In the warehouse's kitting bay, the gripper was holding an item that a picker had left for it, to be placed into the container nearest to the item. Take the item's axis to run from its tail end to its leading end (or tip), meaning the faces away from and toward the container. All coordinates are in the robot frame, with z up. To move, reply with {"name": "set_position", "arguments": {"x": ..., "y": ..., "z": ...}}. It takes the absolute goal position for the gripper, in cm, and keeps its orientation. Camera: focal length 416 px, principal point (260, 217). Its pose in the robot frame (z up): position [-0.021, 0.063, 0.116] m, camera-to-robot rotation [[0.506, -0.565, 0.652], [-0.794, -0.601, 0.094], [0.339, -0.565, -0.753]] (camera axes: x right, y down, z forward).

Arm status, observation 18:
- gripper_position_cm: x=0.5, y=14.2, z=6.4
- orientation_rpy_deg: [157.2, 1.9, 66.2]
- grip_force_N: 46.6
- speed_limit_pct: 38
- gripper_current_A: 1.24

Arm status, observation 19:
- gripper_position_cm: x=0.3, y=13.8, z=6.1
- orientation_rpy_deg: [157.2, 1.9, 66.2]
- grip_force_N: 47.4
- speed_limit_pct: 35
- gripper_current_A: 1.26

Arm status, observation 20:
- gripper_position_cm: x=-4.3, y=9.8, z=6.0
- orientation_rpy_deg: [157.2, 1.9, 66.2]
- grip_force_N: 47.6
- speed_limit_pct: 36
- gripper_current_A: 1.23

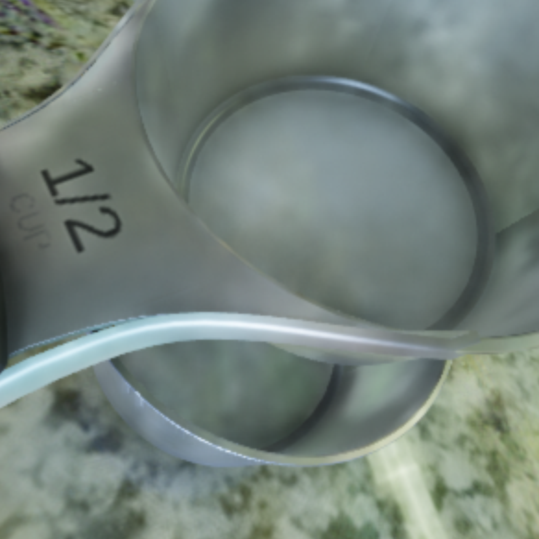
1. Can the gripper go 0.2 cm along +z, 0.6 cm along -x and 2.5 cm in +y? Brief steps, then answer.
Now at x=-4.3, y=9.8, z=6.0
Move by x=-0.6, y=2.5, z=0.2
x: -4.3 - 0.6 = -4.9
y: 9.8 + 2.5 = 12.3
z: 6.0 + 0.2 = 6.2
Answer: {"name": "set_position", "arguments": {"x": -4.9, "y": 12.3, "z": 6.2}}

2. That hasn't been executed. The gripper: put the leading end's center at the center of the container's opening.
{"name": "set_position", "arguments": {"x": -4.8, "y": 10.2, "z": 4.8}}
